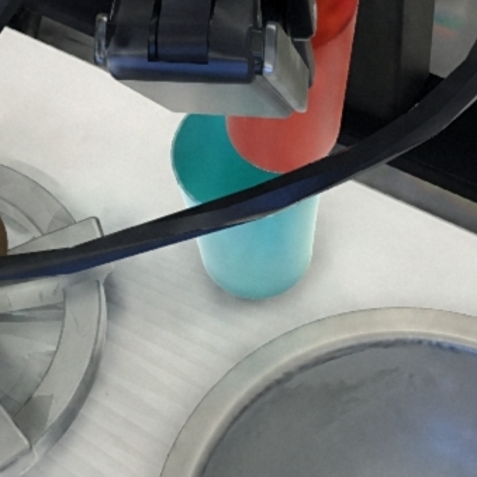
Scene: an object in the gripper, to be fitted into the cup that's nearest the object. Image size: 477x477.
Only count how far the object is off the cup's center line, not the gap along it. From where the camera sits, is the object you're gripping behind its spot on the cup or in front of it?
Behind
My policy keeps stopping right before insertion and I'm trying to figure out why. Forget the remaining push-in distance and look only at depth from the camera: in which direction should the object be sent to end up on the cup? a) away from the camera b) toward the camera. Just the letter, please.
b
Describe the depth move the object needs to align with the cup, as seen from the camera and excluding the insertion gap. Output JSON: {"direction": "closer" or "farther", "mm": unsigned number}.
{"direction": "closer", "mm": 0.8}
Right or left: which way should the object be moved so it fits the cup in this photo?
left
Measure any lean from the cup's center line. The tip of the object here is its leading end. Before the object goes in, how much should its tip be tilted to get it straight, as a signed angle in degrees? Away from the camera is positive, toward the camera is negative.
-9°
